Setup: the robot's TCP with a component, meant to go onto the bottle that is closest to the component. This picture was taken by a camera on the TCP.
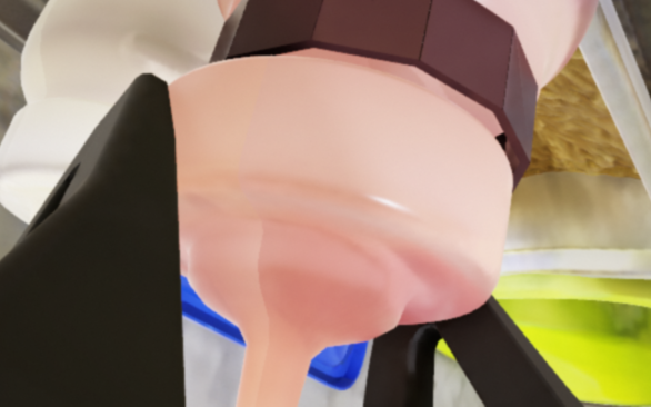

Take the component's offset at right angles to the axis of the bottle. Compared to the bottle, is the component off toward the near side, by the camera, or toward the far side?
Toward the far side, 3.1 mm.
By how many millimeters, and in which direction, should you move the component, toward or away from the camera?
3.1 mm toward the camera
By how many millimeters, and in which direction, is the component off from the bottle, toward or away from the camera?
3.1 mm away from the camera
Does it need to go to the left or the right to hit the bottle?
right
